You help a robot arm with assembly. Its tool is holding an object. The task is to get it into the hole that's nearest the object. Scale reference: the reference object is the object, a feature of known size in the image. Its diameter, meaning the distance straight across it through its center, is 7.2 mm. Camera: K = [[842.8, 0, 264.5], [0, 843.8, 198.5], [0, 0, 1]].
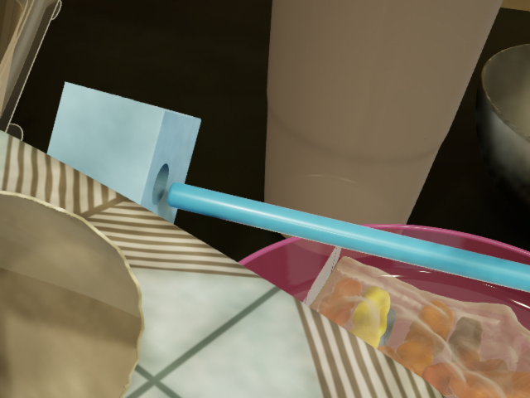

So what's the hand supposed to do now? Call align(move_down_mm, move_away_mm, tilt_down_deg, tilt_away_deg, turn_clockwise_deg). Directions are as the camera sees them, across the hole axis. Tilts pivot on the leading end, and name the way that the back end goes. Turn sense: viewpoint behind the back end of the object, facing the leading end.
align(-1.8, -1.2, 3, -4, 0)
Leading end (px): (169, 193)
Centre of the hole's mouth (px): (160, 184)
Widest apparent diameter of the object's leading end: 25 px
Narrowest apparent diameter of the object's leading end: 5 px
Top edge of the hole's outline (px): (166, 163)
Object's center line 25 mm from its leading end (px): (255, 213)
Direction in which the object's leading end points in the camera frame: [-0.97, -0.23, 0.08]
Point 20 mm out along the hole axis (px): (227, 203)
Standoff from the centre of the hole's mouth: 2.9 mm
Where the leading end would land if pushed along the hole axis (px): (159, 190)
